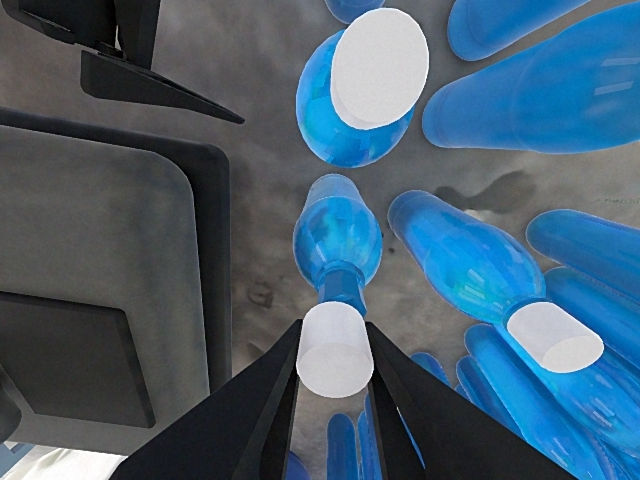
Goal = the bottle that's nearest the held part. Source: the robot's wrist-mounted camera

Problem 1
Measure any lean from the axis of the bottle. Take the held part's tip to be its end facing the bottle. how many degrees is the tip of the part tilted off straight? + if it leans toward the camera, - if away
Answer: -6°
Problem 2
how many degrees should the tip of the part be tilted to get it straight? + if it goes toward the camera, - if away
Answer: +6°
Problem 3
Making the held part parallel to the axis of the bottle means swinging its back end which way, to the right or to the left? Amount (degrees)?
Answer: 0 degrees
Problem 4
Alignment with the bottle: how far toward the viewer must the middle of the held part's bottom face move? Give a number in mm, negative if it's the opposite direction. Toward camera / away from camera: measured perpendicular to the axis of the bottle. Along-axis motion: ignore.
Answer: 2.9
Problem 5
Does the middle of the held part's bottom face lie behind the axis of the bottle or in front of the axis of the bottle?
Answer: behind
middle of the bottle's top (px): (342, 312)
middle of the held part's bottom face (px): (333, 328)
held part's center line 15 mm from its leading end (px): (334, 352)
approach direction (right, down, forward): [0.04, -0.42, 0.91]
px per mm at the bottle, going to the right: 1.9
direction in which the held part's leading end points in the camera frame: [0.04, -0.32, 0.95]
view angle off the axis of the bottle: 43 degrees
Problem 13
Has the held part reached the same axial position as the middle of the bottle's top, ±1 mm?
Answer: no
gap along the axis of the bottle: 7.7 mm
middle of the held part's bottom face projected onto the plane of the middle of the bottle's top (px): (333, 316)
